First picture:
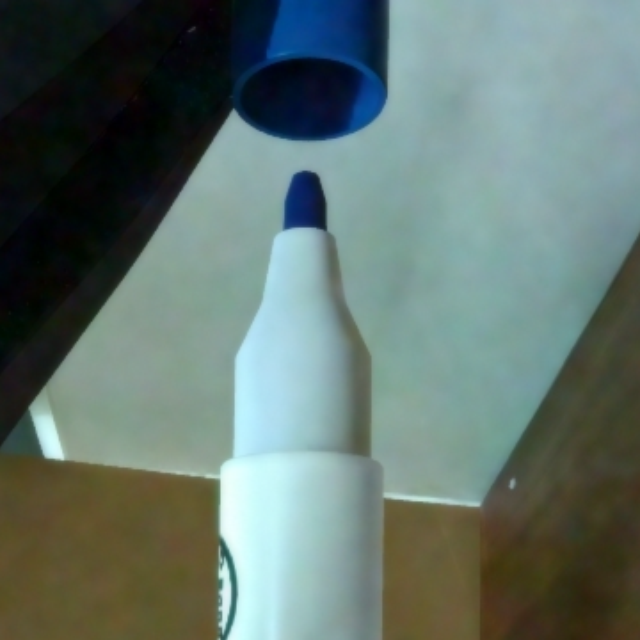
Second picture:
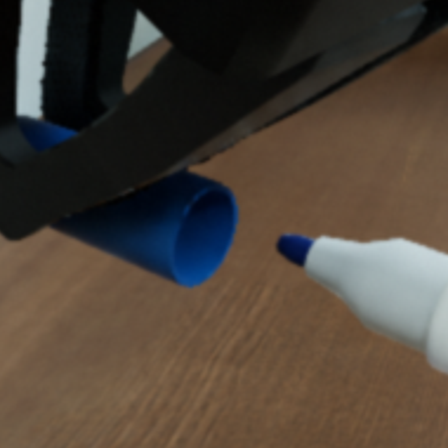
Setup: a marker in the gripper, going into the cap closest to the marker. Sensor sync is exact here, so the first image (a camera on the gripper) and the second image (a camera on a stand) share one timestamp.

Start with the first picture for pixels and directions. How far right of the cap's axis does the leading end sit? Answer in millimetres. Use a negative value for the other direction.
-0.2

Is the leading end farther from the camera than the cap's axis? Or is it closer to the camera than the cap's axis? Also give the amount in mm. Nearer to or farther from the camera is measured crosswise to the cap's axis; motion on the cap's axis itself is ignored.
Closer, 4.7 mm

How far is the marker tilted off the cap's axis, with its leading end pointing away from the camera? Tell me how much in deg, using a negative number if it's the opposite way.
-0.2

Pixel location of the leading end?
[305, 170]

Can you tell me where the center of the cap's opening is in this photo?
[308, 100]

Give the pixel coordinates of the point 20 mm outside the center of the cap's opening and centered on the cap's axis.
[304, 306]

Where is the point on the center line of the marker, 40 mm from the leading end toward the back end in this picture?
[300, 599]

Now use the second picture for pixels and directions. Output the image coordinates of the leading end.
[277, 241]

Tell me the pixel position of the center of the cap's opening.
[205, 235]

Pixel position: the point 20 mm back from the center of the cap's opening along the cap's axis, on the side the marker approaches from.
[325, 283]

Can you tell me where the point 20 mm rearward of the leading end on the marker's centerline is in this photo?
[402, 290]

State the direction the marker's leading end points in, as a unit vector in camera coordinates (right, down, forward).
[-0.85, -0.31, 0.42]

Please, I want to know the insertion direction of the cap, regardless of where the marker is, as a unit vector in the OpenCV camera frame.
[-0.85, -0.30, 0.42]

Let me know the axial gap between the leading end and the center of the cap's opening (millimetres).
9.1 mm

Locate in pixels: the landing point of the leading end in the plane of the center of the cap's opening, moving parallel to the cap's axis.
[225, 221]

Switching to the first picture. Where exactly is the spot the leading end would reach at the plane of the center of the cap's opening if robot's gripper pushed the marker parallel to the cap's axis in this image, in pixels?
[307, 71]

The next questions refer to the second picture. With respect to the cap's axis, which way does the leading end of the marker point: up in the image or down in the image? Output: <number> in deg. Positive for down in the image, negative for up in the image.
-0.5

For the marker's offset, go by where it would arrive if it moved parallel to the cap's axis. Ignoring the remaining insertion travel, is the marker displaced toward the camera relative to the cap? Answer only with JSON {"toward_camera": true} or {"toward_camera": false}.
{"toward_camera": false}

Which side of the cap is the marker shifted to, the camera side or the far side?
The far side, 3.6 mm.
